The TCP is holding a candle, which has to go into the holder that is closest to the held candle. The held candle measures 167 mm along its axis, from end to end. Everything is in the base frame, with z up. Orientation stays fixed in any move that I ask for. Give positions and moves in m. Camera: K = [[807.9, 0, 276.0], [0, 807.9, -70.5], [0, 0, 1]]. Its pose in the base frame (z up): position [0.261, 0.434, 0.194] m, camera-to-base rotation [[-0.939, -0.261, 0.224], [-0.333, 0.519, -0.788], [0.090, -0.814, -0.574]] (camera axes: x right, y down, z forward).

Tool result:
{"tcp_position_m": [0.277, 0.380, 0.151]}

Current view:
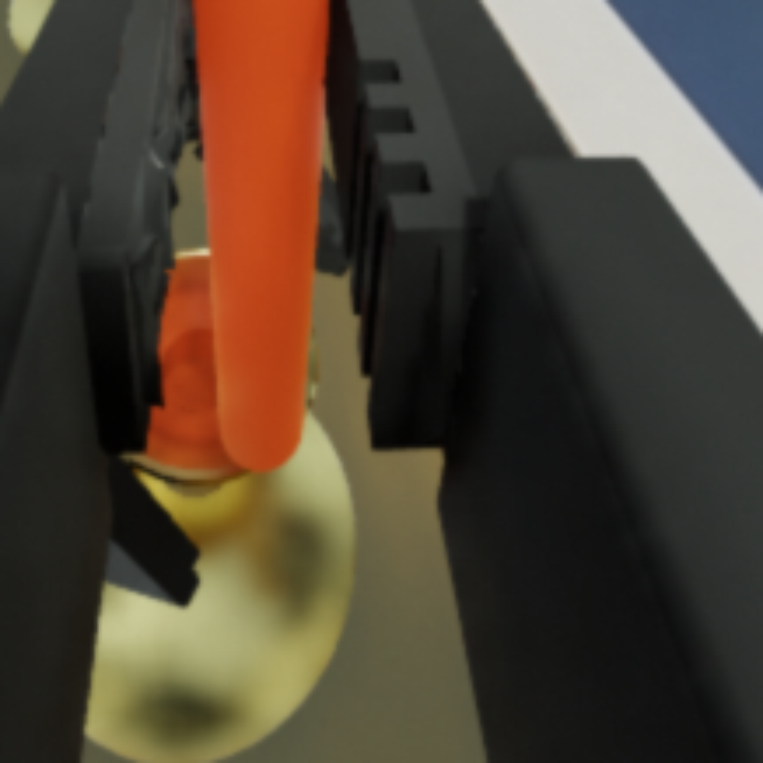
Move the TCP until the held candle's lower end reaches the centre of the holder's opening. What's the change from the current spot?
[0.012, -0.007, -0.001]
